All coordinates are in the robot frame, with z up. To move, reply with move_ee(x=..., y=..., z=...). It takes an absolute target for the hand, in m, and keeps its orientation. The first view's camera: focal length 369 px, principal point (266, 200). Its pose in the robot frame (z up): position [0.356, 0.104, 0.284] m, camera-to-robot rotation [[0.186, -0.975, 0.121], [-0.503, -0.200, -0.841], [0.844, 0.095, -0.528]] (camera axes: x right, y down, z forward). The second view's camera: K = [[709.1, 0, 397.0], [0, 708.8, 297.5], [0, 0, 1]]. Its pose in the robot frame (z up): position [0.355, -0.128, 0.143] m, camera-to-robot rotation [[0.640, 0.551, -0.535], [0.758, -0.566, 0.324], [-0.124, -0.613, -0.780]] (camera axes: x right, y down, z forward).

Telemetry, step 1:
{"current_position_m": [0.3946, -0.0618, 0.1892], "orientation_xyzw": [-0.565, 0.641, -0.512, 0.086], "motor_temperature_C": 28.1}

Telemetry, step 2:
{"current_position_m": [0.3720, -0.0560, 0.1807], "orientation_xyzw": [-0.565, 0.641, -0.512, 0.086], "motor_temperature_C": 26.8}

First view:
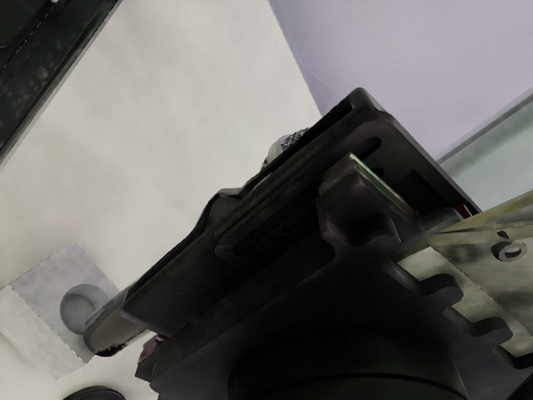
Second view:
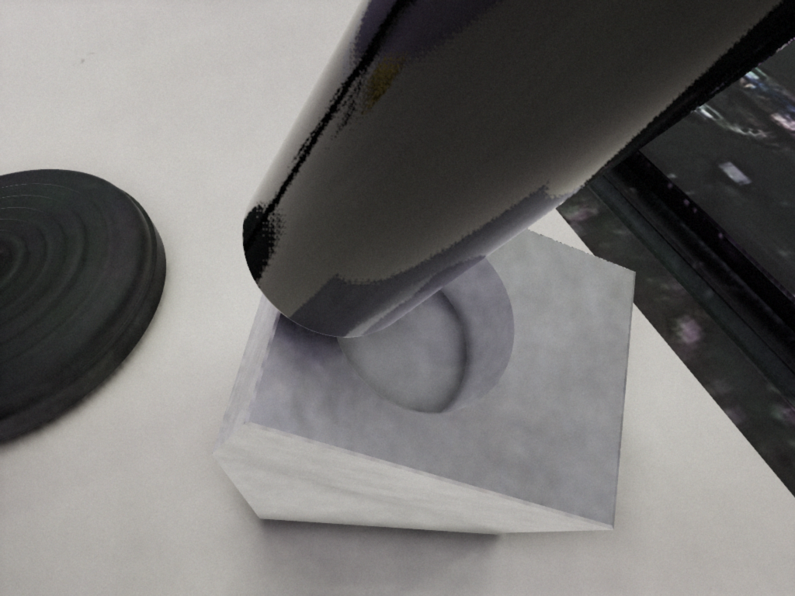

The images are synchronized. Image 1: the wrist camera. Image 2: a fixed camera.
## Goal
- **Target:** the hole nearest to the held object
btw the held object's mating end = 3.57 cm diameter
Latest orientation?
[-0.565, 0.641, -0.512, 0.086]

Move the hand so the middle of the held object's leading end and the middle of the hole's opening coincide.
move_ee(x=0.3861, y=-0.0469, z=0.1646)
